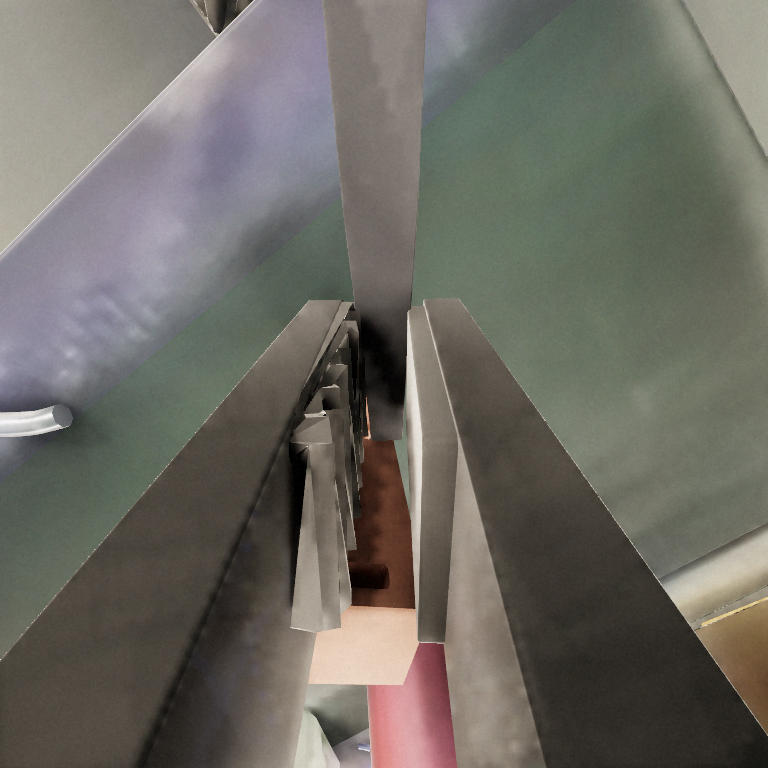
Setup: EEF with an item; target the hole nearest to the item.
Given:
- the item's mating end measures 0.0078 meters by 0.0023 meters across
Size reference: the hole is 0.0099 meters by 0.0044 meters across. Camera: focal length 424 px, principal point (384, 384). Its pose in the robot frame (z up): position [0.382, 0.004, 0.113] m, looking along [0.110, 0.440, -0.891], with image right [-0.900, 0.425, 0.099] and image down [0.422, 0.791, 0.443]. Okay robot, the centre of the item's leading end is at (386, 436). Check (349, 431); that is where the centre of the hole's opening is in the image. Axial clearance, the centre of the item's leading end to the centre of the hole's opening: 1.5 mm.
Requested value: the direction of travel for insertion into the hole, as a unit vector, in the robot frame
[0.61, 0.79, 0.00]

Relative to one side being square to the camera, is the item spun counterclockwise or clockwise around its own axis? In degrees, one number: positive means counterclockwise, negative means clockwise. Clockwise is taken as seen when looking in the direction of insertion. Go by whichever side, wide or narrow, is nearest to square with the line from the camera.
0

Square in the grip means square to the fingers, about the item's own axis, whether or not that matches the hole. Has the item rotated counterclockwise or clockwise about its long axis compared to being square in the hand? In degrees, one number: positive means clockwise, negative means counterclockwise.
-1

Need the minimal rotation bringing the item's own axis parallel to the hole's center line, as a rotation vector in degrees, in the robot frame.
[11, -8, -14]

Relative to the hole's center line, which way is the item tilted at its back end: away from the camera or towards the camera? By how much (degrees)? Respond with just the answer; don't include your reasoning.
16° towards

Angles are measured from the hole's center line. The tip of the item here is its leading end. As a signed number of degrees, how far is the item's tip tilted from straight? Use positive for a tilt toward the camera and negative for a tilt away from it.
-16°

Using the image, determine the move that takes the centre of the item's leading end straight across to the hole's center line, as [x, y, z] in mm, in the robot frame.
[6.6, -5.1, -2.6]

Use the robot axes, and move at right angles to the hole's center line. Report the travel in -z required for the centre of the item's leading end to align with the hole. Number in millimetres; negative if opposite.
+2.6

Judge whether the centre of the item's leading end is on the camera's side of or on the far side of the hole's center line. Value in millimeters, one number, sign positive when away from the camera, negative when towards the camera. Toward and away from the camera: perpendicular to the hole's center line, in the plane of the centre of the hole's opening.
-1.0

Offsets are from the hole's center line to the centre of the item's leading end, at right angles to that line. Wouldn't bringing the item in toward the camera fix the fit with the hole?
No

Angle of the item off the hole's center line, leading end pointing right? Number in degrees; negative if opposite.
+11

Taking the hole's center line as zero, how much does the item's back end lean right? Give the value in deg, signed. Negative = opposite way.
-11

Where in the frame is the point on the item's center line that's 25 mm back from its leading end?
(384, 346)

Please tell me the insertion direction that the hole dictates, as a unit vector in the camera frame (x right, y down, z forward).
[-0.21, 0.88, 0.42]

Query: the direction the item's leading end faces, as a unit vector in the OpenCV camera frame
[0.02, 0.77, 0.64]

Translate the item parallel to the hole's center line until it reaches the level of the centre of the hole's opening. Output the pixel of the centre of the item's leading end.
(385, 442)

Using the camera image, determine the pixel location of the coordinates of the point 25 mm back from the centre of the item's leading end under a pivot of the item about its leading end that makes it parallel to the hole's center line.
(413, 334)
